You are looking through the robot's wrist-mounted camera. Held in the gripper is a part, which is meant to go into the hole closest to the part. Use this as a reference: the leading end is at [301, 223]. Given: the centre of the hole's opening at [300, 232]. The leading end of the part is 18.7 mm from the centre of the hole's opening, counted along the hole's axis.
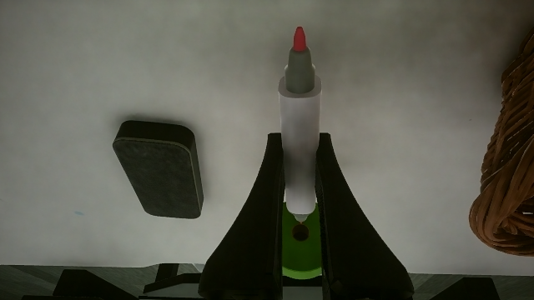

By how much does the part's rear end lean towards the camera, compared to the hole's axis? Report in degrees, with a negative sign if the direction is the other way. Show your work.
If it were straight, the part would be seen about 24° from end-on
It's seen about 30° from end-on
Its rear end leans 30 - 24 = 6° further from the camera, so its leading end points nearer to the camera
Answer: -6
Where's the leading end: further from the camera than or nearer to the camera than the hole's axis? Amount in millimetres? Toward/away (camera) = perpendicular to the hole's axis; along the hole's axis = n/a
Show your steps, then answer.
Leading end at [301, 223], hole at [300, 232]
Gap along the axis ≈ 18.7 mm
Pushed straight in, it lands at [301, 235]
Its miss has a component of 2.8 px nearer to the camera
Scale that way ≈ 1.44 px/mm
Offset = 2.8 / 1.44 = 1.9 mm
Answer: nearer, 1.9 mm
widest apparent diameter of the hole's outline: 17 px
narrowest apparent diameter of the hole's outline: 16 px
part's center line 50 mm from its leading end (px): [300, 171]
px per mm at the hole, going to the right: 1.5
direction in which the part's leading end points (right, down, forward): [0.08, 0.69, 0.72]
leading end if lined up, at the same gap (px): [300, 220]
